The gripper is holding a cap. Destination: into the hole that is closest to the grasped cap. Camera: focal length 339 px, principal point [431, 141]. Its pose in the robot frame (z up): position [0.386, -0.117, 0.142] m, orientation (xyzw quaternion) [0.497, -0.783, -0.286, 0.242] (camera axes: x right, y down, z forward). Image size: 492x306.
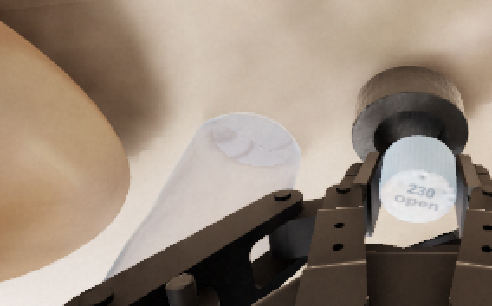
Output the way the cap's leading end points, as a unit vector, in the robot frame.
[-0.16, -0.03, -0.99]
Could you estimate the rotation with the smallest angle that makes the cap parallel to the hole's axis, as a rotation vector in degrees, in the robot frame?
[2, -9, 0]
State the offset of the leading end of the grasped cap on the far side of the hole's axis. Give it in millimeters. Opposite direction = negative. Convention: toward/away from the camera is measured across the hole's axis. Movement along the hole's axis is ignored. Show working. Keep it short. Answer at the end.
Leading end at [419, 163], hole at [411, 140]
Gap along the axis ≈ 11.9 mm
Pushed straight in, it lands at [417, 146]
Its miss has a component of 6.7 px further from the camera
Scale that way ≈ 1.46 px/mm
Offset = 6.7 / 1.46 = 4.6 mm
So: 4.6
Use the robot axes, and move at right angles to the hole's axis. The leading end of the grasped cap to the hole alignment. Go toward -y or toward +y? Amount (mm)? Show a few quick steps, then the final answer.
Move to the right ≈ -3.0 mm, along [-0.37, -0.93, 0.00]
Move further from the camera ≈ -4.6 mm, along [-0.93, 0.37, 0.00]
y: -3.0 × -0.93 + -4.6 × 0.37 = 1.1 mm
So: 1.1 mm +y
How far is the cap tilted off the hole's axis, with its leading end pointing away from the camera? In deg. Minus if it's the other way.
8
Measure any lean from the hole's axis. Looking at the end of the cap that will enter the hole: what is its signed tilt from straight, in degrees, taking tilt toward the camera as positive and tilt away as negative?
-8°
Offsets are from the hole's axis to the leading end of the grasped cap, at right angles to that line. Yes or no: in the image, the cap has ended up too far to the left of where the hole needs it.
No
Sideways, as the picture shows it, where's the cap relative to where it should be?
Too far right
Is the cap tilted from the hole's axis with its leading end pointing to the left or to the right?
Right
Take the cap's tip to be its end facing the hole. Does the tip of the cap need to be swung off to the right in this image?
No.
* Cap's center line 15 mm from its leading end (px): [418, 185]
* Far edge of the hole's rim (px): [413, 165]
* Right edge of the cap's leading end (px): [455, 162]
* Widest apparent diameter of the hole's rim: 75 px
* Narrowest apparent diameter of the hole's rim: 54 px
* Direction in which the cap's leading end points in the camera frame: [0.00, -0.59, 0.81]
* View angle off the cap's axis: 40°
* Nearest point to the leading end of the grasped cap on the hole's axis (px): [412, 157]
